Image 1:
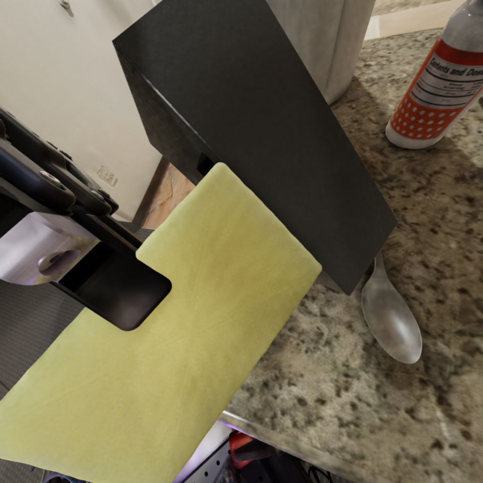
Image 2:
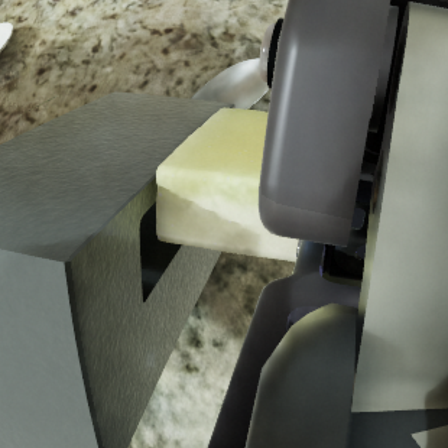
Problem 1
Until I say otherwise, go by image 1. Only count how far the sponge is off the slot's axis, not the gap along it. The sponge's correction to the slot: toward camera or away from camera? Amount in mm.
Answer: Away from camera, 11.2 mm.
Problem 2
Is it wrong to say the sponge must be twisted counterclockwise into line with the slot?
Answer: Yes
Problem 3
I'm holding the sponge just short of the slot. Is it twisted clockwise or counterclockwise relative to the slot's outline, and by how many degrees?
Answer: Counterclockwise, 2 degrees.
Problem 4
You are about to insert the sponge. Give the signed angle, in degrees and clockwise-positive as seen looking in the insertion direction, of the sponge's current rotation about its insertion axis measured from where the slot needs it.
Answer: -2°
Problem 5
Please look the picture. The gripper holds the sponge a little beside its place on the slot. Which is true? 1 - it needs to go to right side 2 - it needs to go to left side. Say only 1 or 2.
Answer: 2
